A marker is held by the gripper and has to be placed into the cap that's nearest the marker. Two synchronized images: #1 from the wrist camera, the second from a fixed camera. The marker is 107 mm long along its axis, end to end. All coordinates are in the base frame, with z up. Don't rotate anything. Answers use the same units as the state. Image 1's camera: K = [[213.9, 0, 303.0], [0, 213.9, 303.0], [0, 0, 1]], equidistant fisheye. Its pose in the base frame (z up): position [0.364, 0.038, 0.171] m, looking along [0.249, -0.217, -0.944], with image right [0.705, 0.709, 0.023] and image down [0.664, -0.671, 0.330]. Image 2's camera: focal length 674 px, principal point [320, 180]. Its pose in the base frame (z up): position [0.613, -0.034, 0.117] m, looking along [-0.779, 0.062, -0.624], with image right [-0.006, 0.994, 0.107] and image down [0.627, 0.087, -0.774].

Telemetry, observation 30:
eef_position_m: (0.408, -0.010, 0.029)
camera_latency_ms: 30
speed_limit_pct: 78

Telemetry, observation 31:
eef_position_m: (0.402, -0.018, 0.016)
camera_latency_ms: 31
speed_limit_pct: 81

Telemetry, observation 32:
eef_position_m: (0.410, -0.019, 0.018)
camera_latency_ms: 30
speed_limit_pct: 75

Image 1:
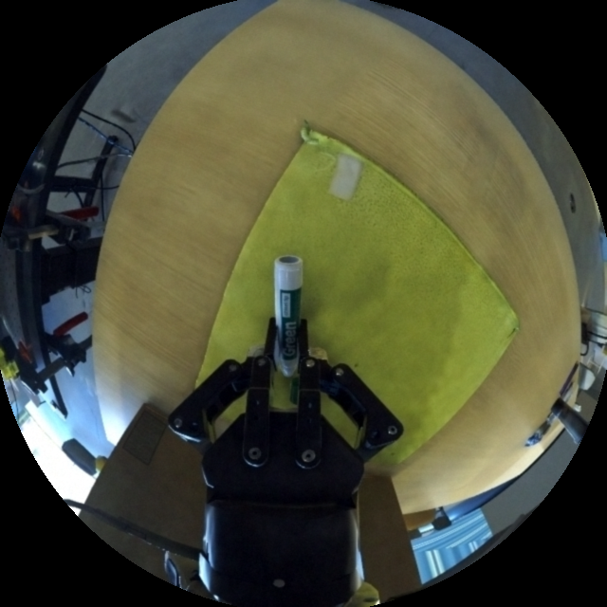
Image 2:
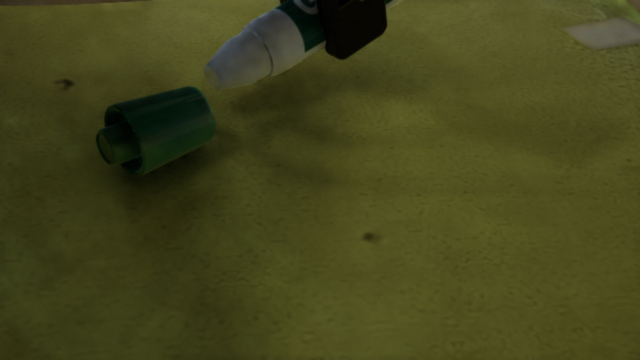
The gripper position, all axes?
(0.410, -0.019, 0.018)

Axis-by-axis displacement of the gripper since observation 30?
(0.002, -0.009, -0.011)

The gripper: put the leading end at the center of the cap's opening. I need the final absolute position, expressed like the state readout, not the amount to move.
(0.426, -0.021, 0.016)
